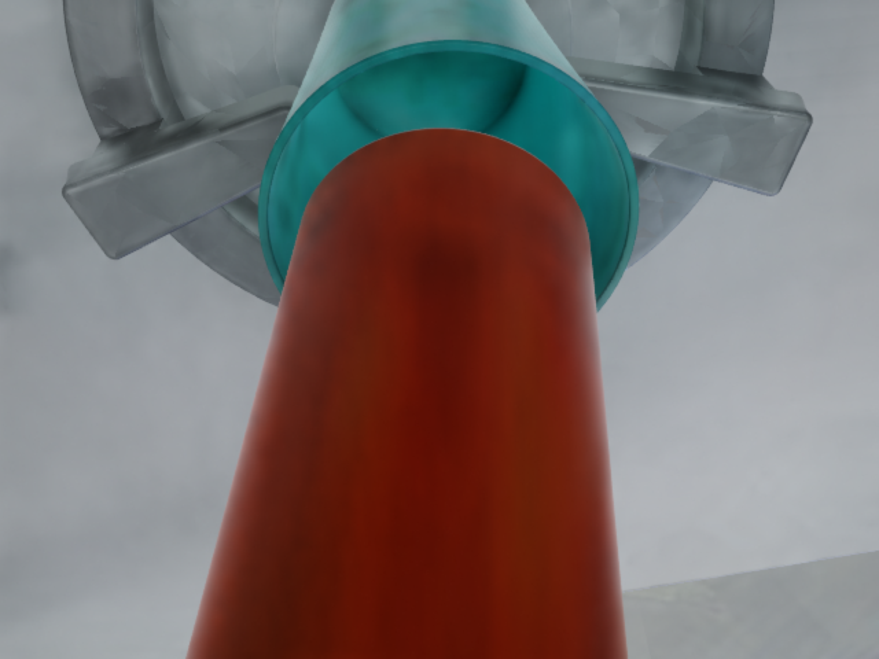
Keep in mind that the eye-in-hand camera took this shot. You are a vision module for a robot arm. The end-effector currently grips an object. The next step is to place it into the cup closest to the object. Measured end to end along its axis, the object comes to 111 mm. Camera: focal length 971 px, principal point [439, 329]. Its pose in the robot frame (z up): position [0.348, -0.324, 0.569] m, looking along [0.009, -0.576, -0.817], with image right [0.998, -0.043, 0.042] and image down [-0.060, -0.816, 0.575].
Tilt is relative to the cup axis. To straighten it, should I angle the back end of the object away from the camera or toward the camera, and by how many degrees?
Toward the camera, 4 degrees
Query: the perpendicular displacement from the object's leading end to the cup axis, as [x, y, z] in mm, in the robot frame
[1.0, 0.6, 0.0]
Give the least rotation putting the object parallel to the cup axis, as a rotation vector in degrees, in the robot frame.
[-4, 6, 0]
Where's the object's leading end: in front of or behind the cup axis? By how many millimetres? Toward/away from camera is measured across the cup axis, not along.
0.6 mm behind
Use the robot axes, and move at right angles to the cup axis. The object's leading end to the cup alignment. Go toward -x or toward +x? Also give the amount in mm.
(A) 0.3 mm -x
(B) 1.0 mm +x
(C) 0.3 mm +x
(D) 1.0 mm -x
B
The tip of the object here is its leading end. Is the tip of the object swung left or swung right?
It's swung right.
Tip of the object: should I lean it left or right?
Left.
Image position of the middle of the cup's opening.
[449, 229]
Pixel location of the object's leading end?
[443, 252]
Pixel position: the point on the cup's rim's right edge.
[631, 211]
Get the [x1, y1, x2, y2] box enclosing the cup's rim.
[268, 54, 629, 371]
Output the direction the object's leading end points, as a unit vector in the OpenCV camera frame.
[0.05, -0.63, 0.77]
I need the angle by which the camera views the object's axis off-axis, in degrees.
35
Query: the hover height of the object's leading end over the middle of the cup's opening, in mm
4.8
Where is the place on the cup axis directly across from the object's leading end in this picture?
[451, 248]
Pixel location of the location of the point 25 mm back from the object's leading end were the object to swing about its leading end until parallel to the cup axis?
[455, 376]
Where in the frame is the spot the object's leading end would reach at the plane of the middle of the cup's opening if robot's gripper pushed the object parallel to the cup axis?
[442, 233]
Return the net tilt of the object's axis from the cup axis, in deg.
7
